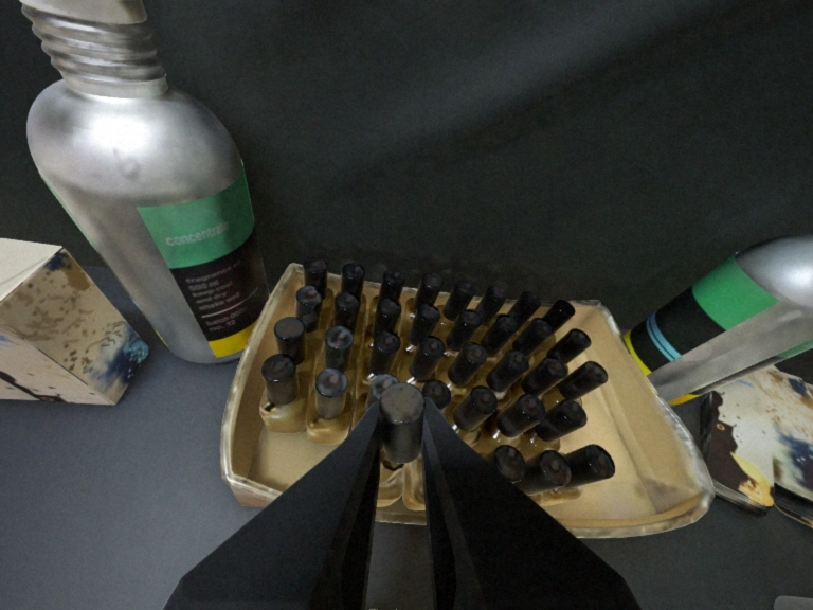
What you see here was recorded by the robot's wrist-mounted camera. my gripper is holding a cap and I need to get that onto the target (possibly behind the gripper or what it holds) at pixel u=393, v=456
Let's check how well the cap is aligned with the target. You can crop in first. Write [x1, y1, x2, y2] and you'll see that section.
[340, 380, 460, 500]
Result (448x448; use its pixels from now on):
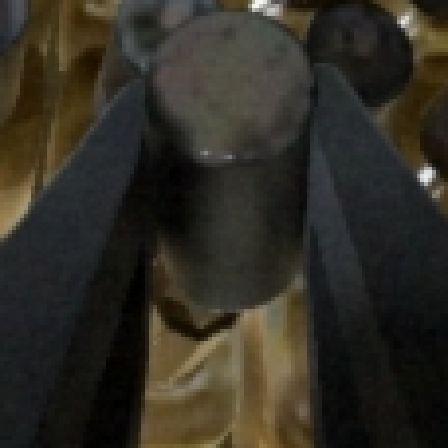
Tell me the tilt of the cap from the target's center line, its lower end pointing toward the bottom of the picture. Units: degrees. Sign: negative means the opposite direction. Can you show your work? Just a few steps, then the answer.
Lower end at [233, 238]
20 mm back along its center line: [231, 135]
If it were straight, that would be at [277, 176]
The difference has a component of 39.8 px toward the top of the picture
At about 11.01 px/mm, that's 39.8 / 11.01 = 3.6 mm
Its upper end leans asin(3.6 / 20) = 10° that way, so its lower end points toward the bottom of the picture
Final answer: 10
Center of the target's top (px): [197, 285]
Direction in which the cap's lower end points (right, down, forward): [0.00, 0.78, 0.63]
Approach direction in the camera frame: [-0.21, 0.64, 0.74]
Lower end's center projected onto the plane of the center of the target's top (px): [199, 285]
